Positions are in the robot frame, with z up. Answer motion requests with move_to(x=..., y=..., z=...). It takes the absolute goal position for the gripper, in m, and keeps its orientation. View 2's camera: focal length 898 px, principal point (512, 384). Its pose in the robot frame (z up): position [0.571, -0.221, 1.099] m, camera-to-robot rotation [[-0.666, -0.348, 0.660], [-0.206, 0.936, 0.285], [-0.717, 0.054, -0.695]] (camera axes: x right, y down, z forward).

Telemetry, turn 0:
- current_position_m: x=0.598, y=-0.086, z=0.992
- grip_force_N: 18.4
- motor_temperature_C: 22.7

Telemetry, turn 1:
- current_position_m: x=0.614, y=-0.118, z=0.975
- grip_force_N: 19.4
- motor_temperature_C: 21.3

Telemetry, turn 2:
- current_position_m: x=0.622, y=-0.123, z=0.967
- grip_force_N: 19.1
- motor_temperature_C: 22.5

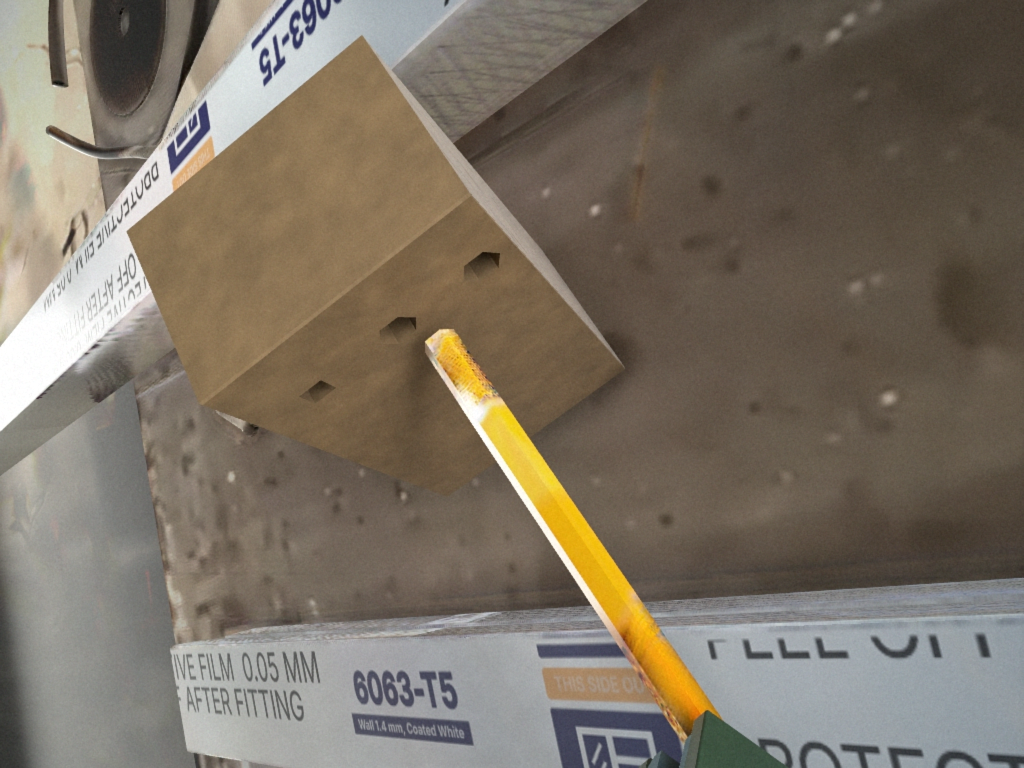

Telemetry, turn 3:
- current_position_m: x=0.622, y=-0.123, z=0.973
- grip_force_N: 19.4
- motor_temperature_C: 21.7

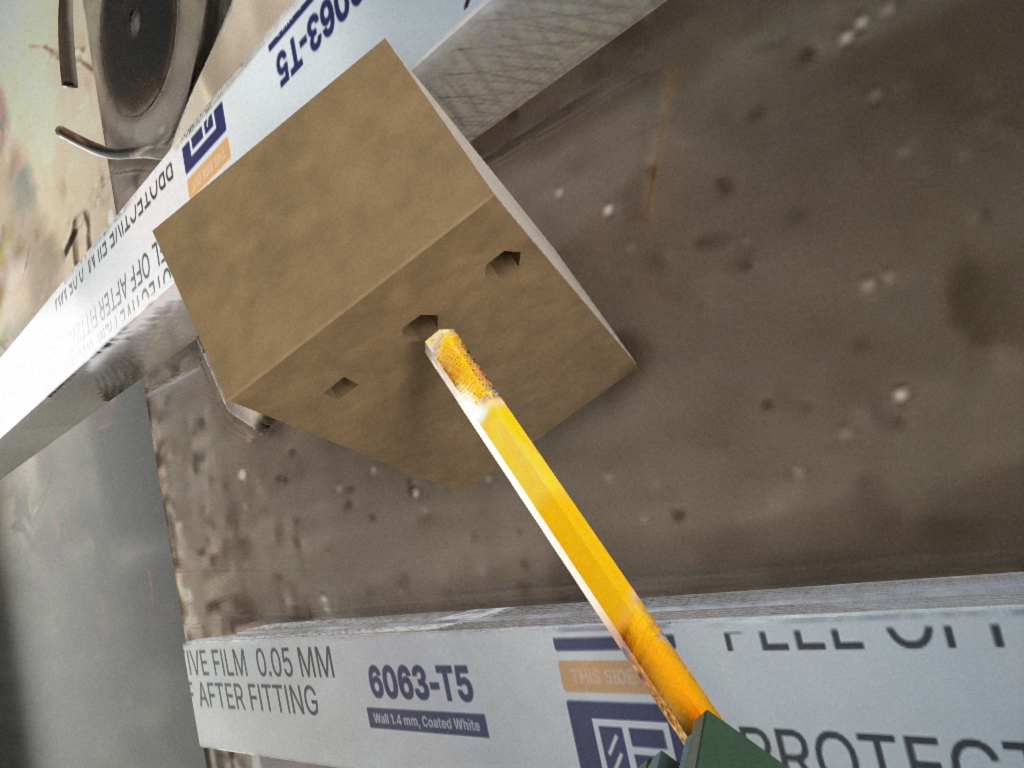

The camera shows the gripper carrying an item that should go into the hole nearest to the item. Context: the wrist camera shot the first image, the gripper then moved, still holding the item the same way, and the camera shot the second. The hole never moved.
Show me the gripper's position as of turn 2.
x=0.622, y=-0.123, z=0.967
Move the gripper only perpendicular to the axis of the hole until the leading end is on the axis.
move_to(x=0.624, y=-0.120, z=0.972)
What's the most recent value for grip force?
19.4 N
